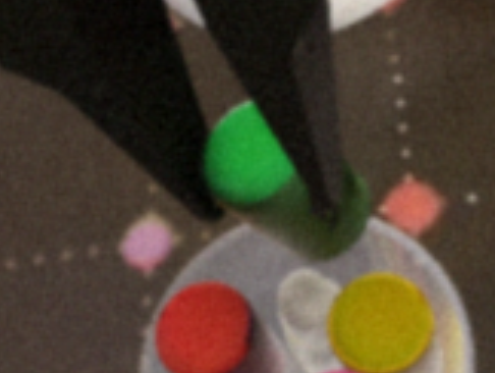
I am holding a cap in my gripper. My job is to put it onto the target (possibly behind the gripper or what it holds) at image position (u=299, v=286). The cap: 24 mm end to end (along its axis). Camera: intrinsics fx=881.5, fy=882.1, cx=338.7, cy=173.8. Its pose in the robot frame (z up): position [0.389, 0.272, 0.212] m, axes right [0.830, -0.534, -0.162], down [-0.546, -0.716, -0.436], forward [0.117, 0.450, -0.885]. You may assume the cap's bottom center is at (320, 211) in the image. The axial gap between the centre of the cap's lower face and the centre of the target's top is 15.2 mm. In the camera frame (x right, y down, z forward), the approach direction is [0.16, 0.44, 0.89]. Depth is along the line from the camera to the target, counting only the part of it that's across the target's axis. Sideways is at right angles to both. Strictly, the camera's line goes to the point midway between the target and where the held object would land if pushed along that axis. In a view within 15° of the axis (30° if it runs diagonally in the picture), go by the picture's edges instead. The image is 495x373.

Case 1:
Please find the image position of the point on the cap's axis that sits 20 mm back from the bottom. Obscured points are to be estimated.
(263, 161)
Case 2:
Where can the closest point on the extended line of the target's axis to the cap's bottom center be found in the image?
(278, 254)
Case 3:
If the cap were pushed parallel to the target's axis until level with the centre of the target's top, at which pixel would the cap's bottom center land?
(336, 247)
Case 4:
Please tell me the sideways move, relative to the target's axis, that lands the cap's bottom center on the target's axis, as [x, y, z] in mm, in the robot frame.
[-9.0, -2.2, 0.0]
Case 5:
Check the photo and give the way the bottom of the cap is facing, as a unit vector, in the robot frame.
[0.20, -0.08, -0.98]
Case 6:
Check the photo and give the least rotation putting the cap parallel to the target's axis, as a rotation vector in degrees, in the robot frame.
[4, 12, 0]
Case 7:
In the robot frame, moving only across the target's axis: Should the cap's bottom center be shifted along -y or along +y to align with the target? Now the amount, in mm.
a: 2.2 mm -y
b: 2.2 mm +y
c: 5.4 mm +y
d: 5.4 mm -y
a
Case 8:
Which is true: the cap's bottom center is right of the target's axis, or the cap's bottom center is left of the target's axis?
Right
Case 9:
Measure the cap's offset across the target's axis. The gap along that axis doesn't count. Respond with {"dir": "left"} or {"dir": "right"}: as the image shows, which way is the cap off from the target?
{"dir": "right"}
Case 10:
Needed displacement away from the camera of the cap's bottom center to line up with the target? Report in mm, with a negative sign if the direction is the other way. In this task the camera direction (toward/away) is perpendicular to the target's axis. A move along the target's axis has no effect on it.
-3.1
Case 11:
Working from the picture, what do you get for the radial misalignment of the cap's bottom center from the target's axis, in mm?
9.3 mm
